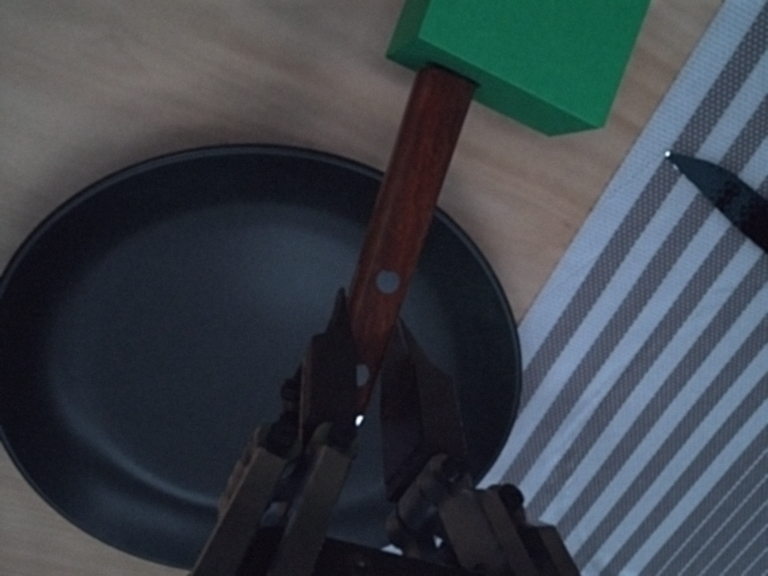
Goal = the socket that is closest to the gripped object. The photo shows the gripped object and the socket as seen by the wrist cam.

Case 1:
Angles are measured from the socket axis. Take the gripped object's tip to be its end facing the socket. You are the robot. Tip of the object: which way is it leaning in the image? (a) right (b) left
b
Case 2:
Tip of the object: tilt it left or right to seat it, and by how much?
Right by 2°
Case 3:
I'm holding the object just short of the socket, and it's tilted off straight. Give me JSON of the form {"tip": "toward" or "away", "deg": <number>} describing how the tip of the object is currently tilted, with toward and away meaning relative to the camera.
{"tip": "away", "deg": 5}
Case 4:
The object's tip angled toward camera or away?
away
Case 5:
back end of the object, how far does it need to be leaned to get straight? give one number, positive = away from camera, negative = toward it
+5°
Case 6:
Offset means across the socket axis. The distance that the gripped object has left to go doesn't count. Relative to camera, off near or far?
Near
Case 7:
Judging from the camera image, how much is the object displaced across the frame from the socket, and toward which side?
1.0 mm toward the left
